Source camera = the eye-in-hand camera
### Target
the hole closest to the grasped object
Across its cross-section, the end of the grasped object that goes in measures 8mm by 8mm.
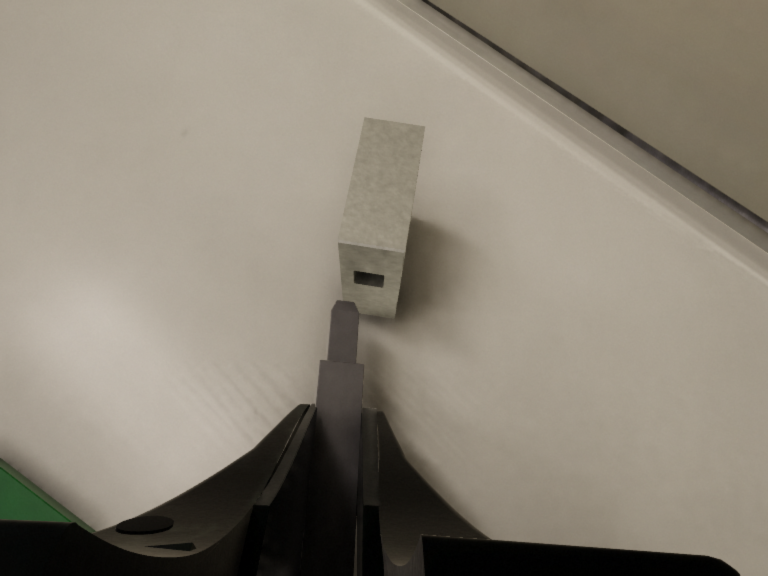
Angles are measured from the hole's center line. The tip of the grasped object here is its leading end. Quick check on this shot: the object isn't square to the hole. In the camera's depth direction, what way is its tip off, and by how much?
Away from the camera, 6°

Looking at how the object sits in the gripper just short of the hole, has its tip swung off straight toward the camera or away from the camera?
Its tip has swung 6° away from the camera.

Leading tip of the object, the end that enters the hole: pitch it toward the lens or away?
Toward the lens

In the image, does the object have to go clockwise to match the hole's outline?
No.

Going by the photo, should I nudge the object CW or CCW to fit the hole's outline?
Nudge it 8° CCW.

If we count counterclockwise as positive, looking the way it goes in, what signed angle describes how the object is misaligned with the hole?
-8°

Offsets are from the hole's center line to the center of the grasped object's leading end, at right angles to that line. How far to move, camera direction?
5.4 mm toward the camera.

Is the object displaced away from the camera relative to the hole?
Yes

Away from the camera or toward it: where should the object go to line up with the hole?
Toward it

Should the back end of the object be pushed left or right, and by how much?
Left, 7°

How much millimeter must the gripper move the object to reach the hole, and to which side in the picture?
5.5 mm to the right

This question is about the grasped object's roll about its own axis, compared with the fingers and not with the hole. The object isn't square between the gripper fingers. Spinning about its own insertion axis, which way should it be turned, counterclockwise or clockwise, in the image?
counterclockwise

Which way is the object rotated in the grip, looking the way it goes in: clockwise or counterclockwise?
clockwise
